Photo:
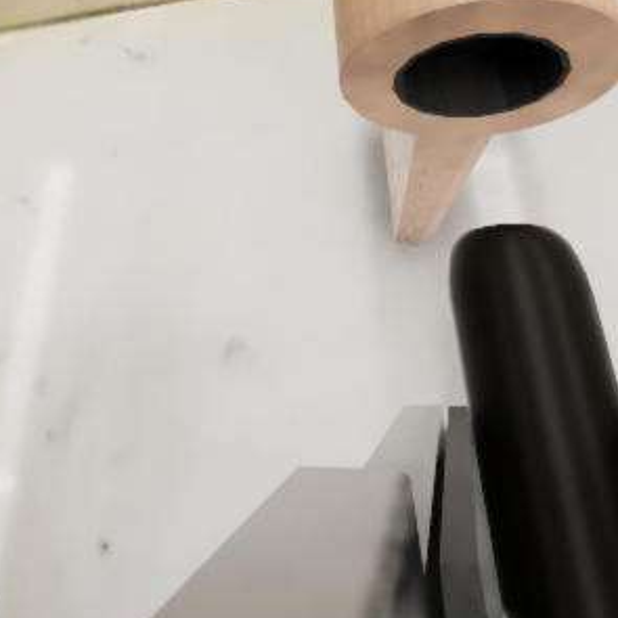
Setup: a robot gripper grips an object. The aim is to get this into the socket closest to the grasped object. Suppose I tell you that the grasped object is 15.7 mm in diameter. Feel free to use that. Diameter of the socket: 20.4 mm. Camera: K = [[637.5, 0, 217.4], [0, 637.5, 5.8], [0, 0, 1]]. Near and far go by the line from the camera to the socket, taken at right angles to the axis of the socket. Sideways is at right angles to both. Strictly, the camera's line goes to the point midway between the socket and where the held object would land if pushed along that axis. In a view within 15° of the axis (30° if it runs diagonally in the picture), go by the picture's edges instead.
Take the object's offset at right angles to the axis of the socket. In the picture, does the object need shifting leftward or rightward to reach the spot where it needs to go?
It needs shifting rightward.
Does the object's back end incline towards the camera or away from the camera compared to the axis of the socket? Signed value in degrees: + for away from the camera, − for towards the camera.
-2
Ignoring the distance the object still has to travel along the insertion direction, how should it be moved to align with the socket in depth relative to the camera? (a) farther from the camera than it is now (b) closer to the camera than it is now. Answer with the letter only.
b
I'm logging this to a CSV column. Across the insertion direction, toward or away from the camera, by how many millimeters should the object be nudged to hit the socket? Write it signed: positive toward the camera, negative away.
7
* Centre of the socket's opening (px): (478, 79)
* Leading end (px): (505, 235)
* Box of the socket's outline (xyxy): [398, 36, 564, 114]
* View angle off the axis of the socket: 61 deg
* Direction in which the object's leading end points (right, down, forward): [0.06, -0.78, 0.62]
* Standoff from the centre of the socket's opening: 19 mm
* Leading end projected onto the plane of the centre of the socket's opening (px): (476, 102)
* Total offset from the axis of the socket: 7 mm
